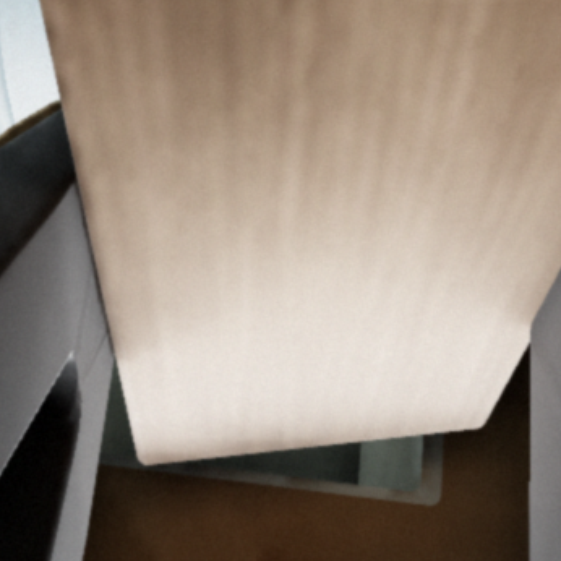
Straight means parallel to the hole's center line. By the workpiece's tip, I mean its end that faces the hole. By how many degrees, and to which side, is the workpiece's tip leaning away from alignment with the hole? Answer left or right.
6.0 degrees, right
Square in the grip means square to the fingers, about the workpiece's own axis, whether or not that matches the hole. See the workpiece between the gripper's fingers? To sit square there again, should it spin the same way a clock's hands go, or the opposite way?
It should spin the same way as a clock's hands, by 12.1°.
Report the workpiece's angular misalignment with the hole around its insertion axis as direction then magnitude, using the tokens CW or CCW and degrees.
CCW 12.4
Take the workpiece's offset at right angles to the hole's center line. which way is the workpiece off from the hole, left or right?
right
